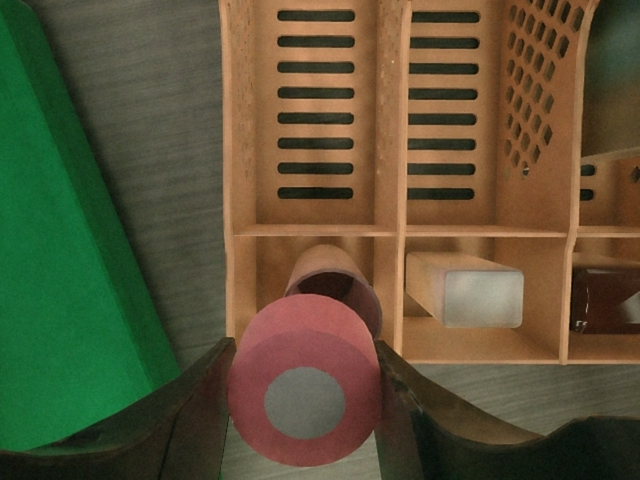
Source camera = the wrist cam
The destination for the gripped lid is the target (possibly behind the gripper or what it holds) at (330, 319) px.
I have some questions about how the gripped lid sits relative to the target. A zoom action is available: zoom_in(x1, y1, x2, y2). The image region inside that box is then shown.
zoom_in(240, 180, 530, 470)
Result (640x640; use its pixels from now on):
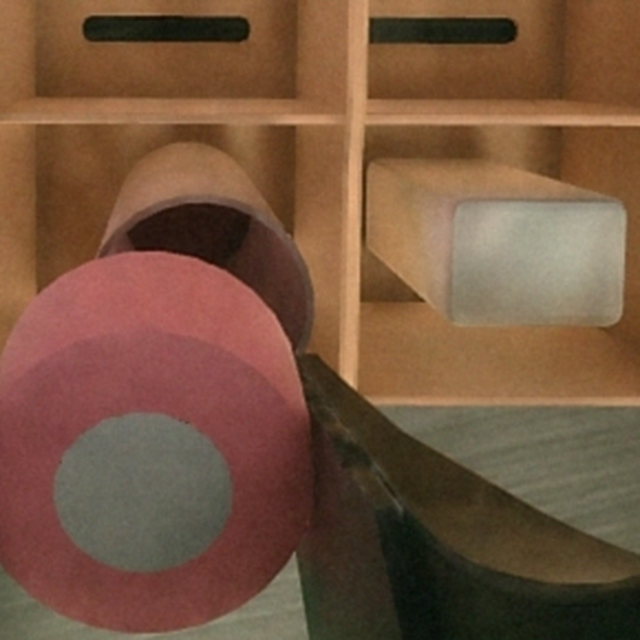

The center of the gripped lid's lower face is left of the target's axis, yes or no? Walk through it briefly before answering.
Leading end at [148, 393], target at [199, 308]
Gap along the axis ≈ 30.3 mm
Pushed straight on, it lands at [151, 334]
Its miss has a component of 49.2 px left
Scale that way ≈ 5.57 px/mm
Offset = 49.2 / 5.57 = 8.8 mm
So: yes

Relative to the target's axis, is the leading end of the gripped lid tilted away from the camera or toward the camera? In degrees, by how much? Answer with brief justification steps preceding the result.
Leading end at [148, 393]
20 mm back along its center line: [144, 470]
If it were straight, that would be at [144, 448]
The difference has a component of 22.9 px away from the camera
At about 7.66 px/mm, that's 22.9 / 7.66 = 3.0 mm
Its rear end leans asin(3.0 / 20) = 9° that way, so its leading end points toward the camera
So: toward, 9 degrees

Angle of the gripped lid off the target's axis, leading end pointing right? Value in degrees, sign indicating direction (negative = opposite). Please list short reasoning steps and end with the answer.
Leading end at [148, 393]
20 mm back along its center line: [144, 470]
If it were straight, that would be at [144, 448]
The difference has a component of 1.5 px left
At about 7.88 px/mm, that's 1.5 / 7.88 = 0.2 mm
Its rear end leans asin(0.2 / 20) = 1° that way, so its leading end points right
So: 1

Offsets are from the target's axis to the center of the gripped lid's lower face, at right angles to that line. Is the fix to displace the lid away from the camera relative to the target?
No

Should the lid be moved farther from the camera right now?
No
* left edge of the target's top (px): [83, 312]
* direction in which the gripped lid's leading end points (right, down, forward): [-0.01, -0.22, 0.98]
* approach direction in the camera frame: [-0.01, -0.07, 1.00]
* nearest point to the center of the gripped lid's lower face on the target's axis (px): [206, 361]
